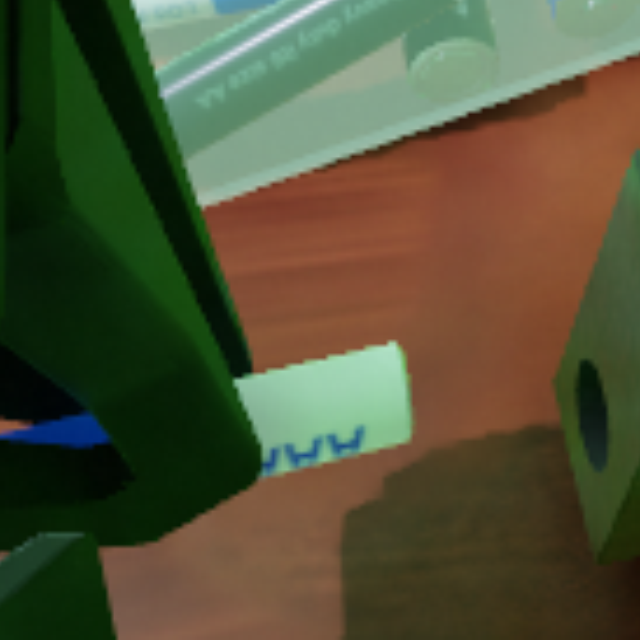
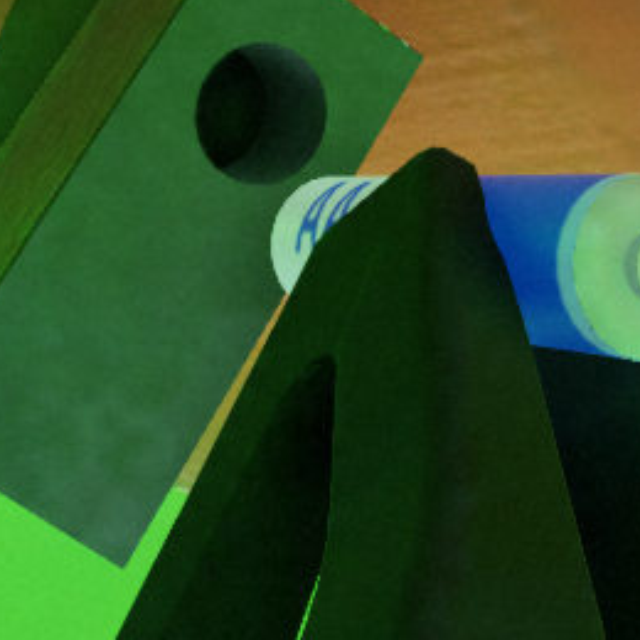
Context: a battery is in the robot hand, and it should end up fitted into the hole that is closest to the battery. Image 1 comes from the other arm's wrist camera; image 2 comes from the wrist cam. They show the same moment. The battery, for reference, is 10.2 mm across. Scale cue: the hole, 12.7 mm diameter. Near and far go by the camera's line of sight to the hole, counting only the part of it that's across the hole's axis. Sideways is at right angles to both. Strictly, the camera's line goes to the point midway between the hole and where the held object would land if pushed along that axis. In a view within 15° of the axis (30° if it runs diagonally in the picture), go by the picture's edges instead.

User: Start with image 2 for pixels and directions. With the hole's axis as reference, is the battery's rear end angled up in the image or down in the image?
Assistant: Up
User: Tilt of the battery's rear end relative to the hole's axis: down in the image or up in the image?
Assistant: Up
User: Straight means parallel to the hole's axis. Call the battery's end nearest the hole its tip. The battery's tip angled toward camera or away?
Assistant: toward
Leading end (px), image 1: (406, 390)
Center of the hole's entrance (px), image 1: (592, 414)
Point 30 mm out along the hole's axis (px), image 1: (328, 470)
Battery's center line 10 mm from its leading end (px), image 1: (311, 413)
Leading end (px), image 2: (328, 244)
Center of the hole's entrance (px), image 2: (262, 113)
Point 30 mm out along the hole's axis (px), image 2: (395, 130)
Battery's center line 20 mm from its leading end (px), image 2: (449, 252)
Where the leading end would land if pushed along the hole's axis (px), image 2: (236, 217)
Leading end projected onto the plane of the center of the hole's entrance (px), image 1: (600, 352)
